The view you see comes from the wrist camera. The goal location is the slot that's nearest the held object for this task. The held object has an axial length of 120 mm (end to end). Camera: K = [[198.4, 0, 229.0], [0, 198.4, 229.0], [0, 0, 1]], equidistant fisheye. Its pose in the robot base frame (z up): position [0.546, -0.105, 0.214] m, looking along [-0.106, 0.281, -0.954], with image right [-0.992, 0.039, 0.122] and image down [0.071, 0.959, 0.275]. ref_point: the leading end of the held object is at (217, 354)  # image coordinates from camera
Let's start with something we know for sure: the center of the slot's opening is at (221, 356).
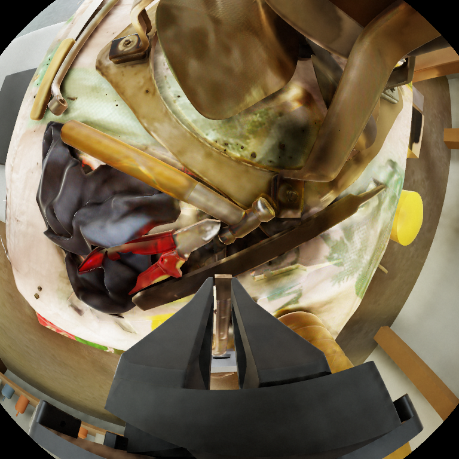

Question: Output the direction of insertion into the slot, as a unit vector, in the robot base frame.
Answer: [0.06, 0.92, -0.38]

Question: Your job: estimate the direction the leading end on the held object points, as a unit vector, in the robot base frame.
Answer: [0.06, 0.95, -0.29]

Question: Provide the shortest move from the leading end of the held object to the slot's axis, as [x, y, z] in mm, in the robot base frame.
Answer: [-4.8, 0.5, 0.4]

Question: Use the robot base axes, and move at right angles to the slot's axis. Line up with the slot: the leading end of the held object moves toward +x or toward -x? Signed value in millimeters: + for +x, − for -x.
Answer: -4.8

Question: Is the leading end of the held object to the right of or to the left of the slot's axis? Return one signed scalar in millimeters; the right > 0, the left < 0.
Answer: -4.8

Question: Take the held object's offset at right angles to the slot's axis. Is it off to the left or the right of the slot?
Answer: left

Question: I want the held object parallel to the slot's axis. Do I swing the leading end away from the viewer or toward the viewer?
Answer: away

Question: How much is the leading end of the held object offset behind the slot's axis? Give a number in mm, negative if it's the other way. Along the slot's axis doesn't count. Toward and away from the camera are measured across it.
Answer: -0.5

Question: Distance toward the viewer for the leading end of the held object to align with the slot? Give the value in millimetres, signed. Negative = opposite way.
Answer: -0.5
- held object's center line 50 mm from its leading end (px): (217, 333)
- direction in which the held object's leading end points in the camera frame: [-0.06, 0.84, 0.54]
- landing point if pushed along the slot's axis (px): (217, 356)
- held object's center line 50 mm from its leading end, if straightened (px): (218, 338)
